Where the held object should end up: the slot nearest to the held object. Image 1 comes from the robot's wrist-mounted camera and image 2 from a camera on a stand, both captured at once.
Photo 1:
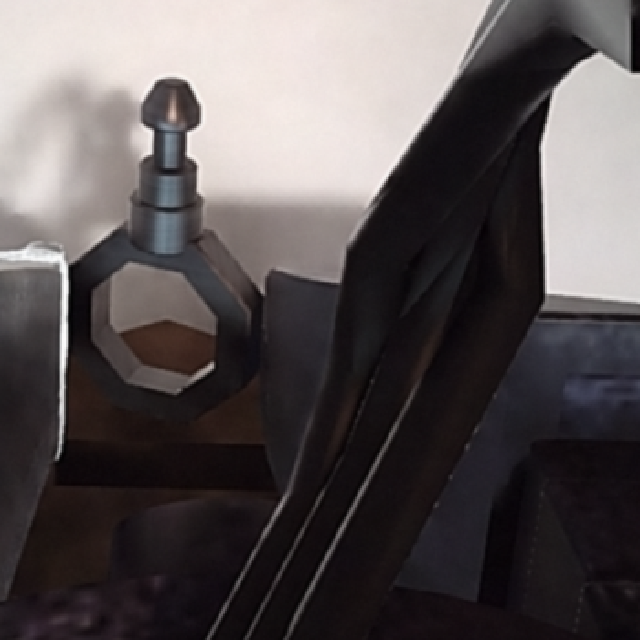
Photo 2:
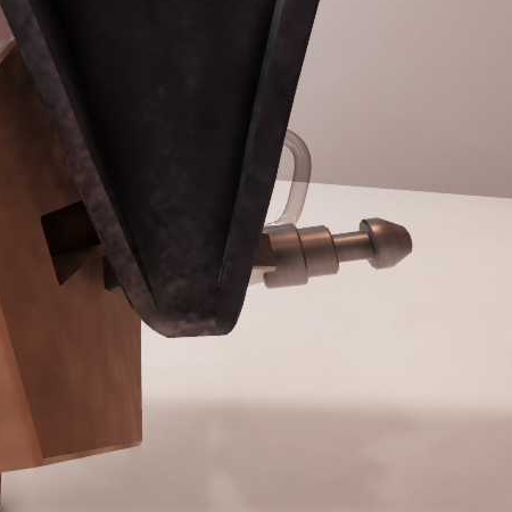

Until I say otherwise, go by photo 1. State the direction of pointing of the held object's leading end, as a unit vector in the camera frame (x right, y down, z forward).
[-0.05, 0.89, 0.45]
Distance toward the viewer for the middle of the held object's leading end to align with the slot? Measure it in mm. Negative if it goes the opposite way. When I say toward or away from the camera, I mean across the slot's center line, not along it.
+7.2
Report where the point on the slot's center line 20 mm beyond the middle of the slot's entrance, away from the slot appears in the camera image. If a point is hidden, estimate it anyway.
[177, 302]
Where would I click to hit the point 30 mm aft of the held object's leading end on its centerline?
[169, 144]
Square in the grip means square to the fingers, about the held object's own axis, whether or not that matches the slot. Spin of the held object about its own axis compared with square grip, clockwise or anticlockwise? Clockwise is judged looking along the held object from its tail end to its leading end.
Clockwise
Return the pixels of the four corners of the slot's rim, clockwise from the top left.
[54, 438], [282, 445], [288, 491], [49, 485]
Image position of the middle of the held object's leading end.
[157, 407]
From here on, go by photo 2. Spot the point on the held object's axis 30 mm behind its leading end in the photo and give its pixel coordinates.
[348, 246]
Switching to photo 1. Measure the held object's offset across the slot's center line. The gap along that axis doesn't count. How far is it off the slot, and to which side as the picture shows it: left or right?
1.5 mm to the left
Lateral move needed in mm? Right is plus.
1.5 mm
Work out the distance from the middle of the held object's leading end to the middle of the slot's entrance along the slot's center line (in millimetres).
2.1 mm
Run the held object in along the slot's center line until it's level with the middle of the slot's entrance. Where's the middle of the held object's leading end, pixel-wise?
[156, 423]
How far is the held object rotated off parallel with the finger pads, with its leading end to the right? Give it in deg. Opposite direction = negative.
0
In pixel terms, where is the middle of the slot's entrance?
[169, 464]
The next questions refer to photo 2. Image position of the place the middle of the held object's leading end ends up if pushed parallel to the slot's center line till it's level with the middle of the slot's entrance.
[98, 280]
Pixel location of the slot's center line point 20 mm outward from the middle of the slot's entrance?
[225, 191]
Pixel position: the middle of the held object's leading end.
[112, 277]
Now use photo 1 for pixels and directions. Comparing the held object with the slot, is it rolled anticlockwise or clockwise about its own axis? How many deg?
Clockwise, 24°
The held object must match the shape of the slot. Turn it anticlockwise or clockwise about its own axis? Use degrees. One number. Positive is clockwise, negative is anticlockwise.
-24
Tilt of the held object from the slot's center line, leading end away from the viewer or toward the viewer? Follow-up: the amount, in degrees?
Toward, 6°
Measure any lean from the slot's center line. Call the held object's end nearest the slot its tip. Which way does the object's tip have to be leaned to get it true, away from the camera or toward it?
Away
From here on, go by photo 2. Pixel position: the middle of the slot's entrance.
[81, 231]
